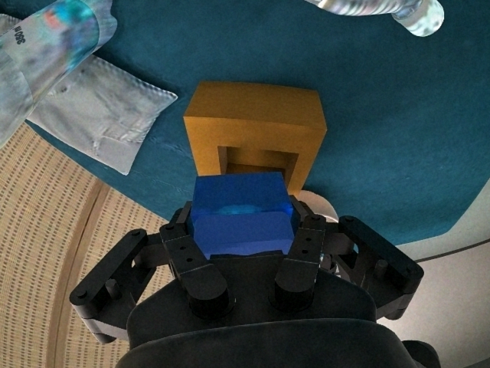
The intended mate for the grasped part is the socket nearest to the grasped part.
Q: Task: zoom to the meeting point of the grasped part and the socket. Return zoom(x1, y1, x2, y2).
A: zoom(120, 100, 320, 300)
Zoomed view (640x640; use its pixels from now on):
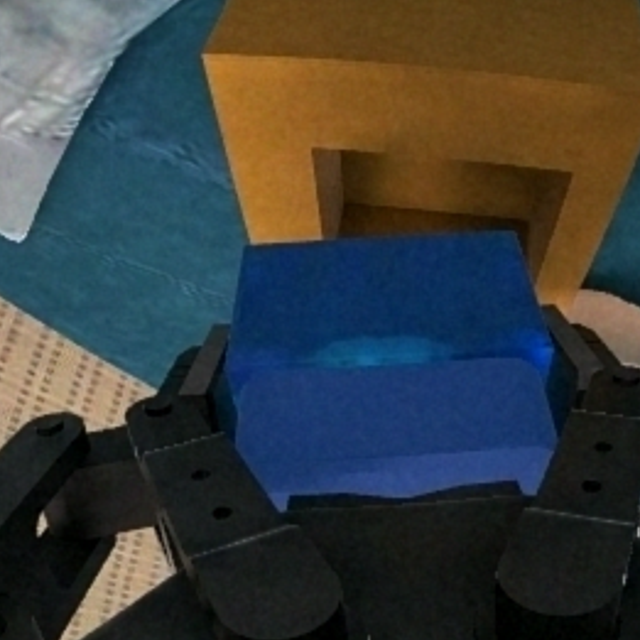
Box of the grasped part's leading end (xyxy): [242, 230, 516, 418]
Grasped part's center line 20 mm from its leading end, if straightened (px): [374, 409]
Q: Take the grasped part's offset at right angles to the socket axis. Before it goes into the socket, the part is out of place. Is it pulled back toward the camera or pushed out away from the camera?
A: Pulled back
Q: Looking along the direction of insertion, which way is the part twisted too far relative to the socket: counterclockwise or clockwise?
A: counterclockwise
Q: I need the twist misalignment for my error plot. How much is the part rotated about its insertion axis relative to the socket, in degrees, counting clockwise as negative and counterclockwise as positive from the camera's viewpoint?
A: 2°
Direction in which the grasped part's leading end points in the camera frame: [-0.07, -0.64, 0.77]
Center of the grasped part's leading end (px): [383, 336]
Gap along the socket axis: 36 mm
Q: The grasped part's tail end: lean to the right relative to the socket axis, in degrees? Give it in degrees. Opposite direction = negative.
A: 9
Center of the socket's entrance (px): [434, 235]
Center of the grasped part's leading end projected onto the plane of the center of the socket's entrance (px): [398, 221]
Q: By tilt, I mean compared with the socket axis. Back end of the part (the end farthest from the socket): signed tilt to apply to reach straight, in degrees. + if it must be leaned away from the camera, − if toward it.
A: 19°
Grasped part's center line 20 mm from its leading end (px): [388, 396]
